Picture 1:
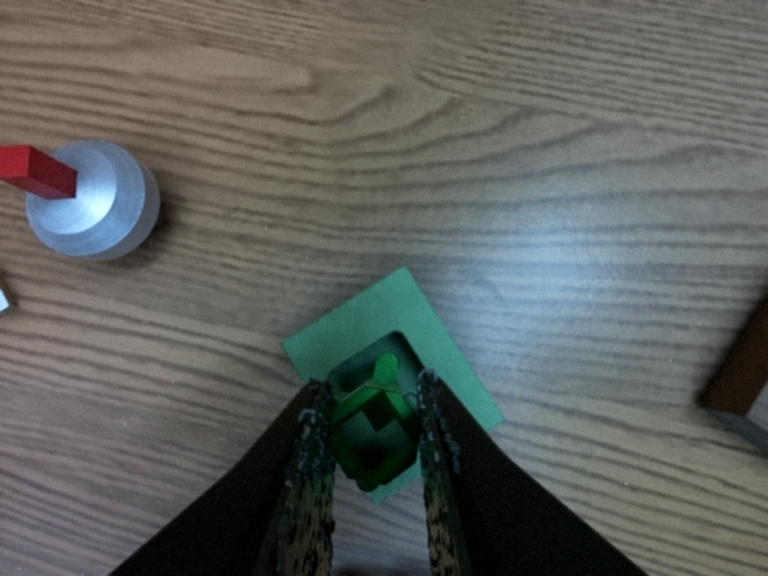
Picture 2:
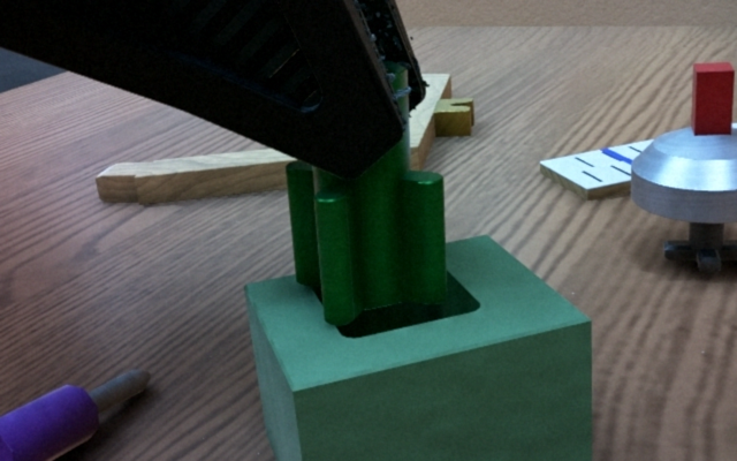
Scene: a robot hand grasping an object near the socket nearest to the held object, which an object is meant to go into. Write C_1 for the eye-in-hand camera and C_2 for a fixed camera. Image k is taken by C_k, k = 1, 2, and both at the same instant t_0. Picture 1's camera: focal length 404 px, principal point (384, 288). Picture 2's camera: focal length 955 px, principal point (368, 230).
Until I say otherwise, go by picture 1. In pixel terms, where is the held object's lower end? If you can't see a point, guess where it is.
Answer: (380, 407)
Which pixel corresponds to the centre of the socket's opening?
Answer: (385, 389)
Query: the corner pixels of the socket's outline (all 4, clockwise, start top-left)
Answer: (322, 375), (399, 326), (449, 405), (370, 456)
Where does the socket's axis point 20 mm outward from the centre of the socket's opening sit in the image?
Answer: (383, 398)
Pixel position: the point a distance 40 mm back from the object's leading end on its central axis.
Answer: (375, 429)
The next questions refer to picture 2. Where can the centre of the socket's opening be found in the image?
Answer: (392, 295)
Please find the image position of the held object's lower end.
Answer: (369, 288)
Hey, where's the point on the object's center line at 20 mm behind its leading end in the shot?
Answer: (363, 198)
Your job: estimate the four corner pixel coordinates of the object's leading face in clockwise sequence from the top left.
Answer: (292, 277), (403, 254), (452, 301), (329, 328)
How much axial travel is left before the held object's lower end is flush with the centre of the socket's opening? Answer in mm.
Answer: 1 mm
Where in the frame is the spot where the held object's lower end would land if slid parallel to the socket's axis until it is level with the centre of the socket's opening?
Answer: (369, 291)
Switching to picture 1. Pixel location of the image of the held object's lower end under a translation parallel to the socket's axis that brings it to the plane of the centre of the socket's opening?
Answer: (380, 407)
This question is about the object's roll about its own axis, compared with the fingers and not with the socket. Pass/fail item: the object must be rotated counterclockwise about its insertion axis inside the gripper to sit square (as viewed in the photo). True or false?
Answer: False
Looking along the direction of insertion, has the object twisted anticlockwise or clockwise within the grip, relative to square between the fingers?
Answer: anticlockwise
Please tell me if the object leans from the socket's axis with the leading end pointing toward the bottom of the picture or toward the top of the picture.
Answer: down
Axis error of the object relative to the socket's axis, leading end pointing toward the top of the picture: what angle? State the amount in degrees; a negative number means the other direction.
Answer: -2
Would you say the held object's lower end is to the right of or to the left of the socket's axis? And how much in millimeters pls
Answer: left, 1 mm
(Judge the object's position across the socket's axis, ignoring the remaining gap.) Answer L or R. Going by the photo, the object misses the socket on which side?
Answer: L
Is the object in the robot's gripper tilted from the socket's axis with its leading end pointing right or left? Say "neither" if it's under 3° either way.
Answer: neither
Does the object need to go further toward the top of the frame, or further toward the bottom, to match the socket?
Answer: Further toward the top
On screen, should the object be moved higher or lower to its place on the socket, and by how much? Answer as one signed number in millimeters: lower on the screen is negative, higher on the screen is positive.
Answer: +5 mm
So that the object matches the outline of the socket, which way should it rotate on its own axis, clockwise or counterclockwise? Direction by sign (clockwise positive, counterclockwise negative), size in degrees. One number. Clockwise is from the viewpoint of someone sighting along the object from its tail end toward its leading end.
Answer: 3
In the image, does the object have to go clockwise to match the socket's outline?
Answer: Yes.
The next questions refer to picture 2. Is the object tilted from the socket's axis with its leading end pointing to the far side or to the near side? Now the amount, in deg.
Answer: far side, 1°
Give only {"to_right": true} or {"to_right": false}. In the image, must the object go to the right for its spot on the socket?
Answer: {"to_right": true}
